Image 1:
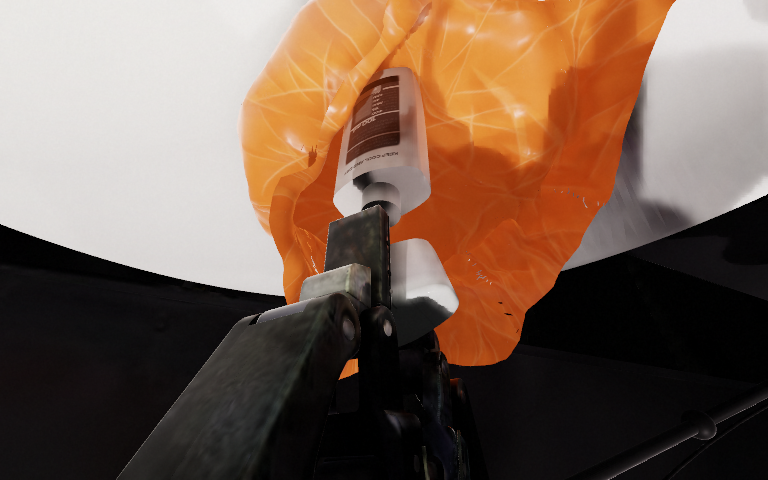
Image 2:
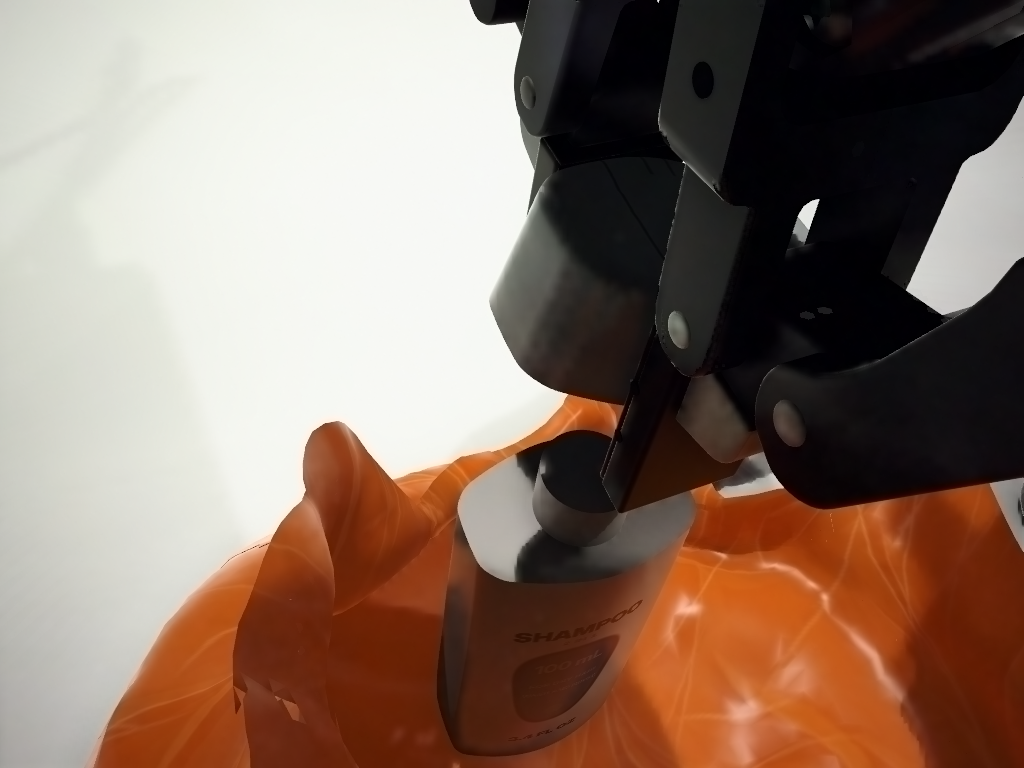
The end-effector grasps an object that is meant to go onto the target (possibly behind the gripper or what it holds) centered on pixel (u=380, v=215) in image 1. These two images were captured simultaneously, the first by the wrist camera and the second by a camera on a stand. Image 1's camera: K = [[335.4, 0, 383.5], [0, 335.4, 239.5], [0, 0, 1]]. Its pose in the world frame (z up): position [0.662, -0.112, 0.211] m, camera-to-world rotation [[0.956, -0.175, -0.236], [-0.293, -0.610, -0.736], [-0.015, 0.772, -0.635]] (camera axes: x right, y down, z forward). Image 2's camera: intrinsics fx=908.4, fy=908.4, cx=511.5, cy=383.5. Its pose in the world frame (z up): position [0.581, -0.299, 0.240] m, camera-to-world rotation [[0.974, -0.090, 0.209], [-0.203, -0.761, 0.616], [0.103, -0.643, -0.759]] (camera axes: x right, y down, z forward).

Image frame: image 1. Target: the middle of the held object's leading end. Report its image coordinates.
(379, 277)
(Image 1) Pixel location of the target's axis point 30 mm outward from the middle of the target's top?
(378, 272)
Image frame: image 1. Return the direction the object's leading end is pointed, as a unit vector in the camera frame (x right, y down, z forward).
[-0.23, -0.70, 0.67]
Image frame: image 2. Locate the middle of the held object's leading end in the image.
(629, 330)
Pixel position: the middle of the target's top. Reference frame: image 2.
(589, 470)
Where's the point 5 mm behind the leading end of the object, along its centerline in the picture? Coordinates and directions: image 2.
(644, 307)
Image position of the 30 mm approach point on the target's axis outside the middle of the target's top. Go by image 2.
(621, 358)
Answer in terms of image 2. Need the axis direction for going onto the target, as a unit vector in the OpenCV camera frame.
[-0.10, 0.64, 0.76]
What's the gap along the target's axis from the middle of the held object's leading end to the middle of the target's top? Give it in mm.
34 mm
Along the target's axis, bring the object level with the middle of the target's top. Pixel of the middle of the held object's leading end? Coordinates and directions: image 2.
(591, 459)
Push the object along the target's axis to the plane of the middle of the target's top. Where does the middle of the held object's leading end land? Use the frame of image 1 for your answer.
(381, 211)
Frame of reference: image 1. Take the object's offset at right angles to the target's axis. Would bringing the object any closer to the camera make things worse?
Yes
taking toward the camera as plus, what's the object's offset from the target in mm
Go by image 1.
+2 mm
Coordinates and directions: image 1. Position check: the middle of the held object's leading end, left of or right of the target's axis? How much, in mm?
0 mm
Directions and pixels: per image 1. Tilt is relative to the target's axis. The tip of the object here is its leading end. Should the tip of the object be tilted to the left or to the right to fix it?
The tip should be tilted to the right.
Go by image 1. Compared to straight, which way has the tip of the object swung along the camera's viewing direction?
Away from the camera
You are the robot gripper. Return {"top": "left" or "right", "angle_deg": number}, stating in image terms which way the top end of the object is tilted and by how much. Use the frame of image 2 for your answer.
{"top": "right", "angle_deg": 13}
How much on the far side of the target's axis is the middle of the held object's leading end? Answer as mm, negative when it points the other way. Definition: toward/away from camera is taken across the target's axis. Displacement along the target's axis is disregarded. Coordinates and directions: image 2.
2
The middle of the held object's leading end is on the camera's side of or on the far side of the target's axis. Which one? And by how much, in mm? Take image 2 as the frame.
2 mm to the far side
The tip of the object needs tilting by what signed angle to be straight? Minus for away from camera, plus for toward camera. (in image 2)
-7°
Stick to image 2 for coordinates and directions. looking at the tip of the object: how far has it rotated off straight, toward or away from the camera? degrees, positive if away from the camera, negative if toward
-7°
